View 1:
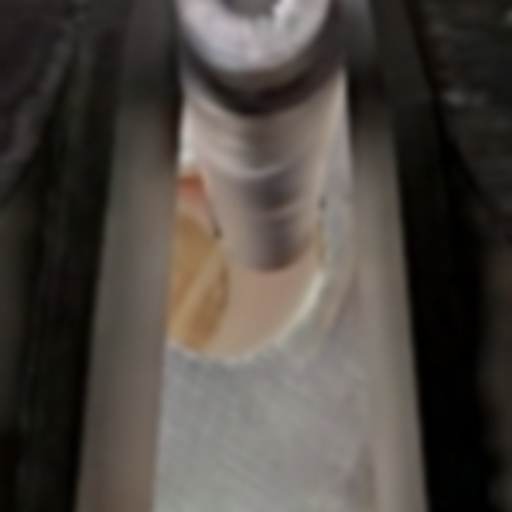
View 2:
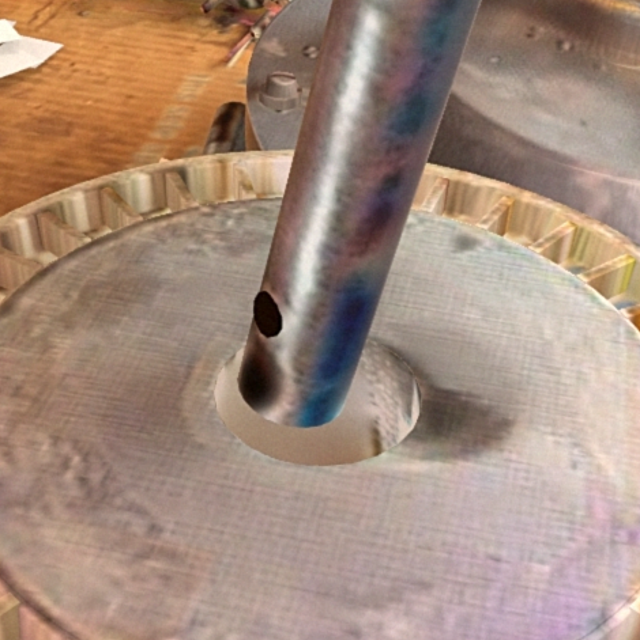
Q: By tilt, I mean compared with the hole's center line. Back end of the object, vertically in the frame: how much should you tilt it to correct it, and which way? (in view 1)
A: 3°, down

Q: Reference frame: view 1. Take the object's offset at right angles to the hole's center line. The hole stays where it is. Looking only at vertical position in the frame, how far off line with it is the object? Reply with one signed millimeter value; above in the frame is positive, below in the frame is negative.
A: +3.3 mm

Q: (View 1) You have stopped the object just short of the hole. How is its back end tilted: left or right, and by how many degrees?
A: Left, 10°

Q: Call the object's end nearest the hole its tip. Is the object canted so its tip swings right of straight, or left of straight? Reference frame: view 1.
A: Right

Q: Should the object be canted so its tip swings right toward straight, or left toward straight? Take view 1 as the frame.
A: Left

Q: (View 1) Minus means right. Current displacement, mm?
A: -4.8 mm

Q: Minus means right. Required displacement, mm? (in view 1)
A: 4.8 mm
